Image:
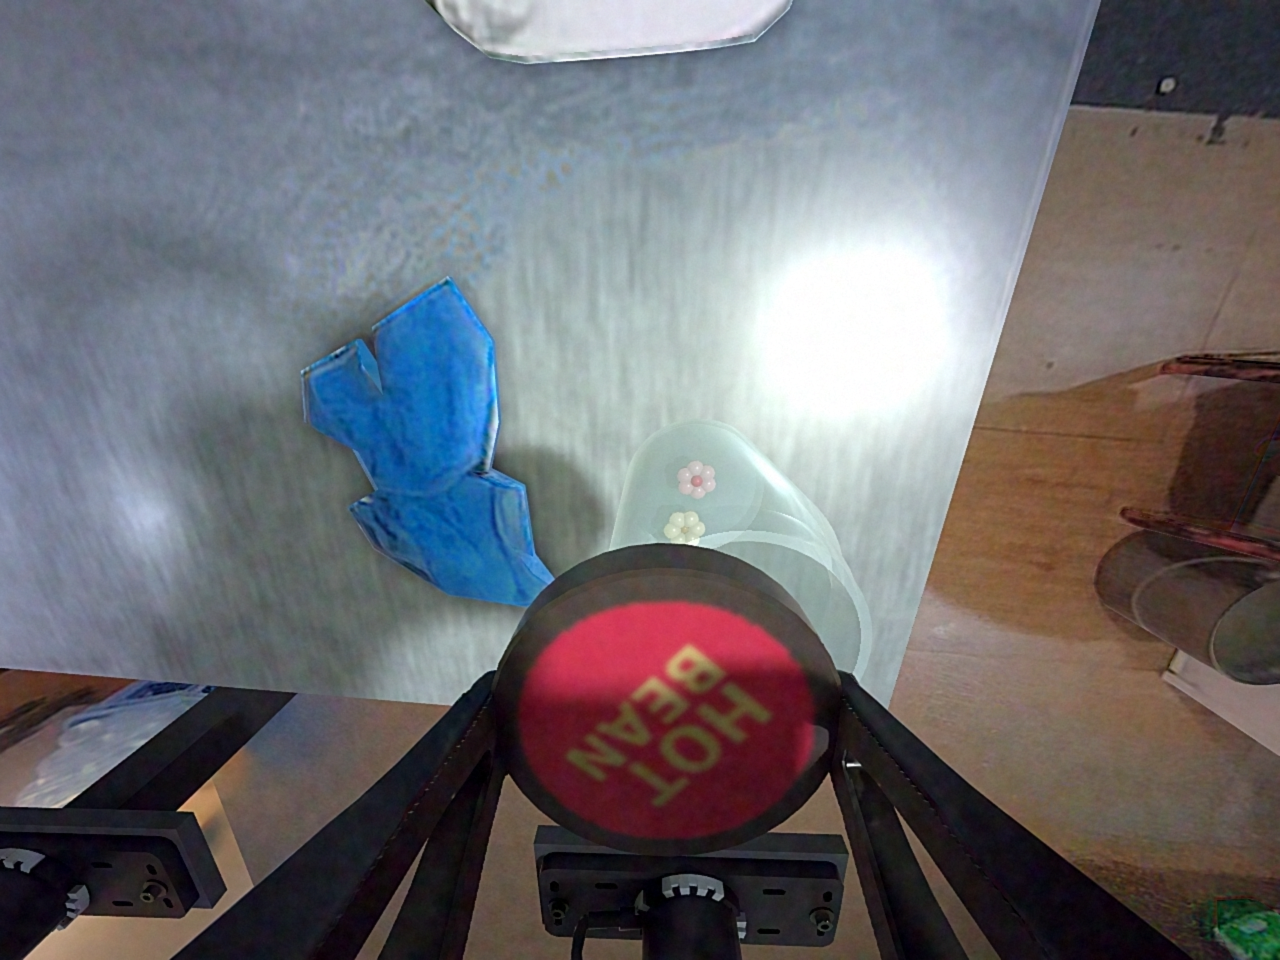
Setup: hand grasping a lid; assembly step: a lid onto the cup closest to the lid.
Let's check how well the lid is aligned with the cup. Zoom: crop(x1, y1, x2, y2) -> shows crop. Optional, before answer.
crop(330, 230, 1060, 960)
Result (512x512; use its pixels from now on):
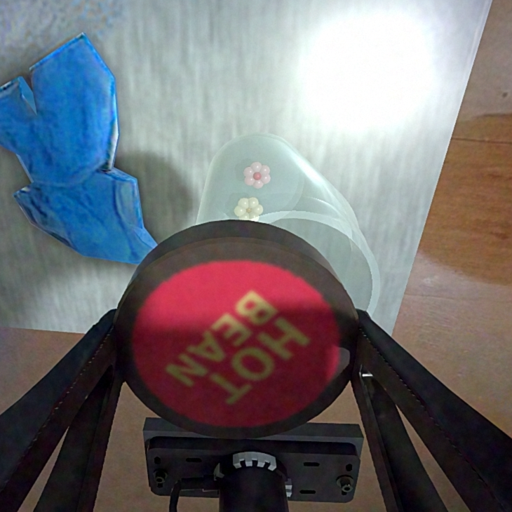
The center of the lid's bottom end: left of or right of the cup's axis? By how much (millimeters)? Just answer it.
18.6 mm left
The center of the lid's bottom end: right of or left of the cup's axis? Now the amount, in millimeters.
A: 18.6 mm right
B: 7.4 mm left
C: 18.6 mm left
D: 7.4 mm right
C
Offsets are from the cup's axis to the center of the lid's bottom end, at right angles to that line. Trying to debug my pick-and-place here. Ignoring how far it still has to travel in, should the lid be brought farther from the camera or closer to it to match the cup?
Closer
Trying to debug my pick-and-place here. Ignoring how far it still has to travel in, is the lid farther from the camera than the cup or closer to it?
Farther
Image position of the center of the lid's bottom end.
[233, 321]
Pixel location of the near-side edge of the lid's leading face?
[216, 220]
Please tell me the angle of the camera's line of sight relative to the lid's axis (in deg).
42
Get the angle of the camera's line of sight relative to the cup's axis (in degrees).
40
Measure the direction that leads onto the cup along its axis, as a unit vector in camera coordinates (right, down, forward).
[0.04, -0.30, 0.95]
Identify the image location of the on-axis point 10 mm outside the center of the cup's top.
[293, 315]
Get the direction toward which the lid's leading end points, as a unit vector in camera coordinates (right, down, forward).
[0.03, -0.28, 0.96]
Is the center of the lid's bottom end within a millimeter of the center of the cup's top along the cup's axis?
no
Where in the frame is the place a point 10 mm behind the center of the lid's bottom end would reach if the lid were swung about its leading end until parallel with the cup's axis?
[234, 347]
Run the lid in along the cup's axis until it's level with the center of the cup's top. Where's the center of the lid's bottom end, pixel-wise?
[233, 308]
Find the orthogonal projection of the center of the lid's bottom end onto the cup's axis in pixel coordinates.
[291, 306]
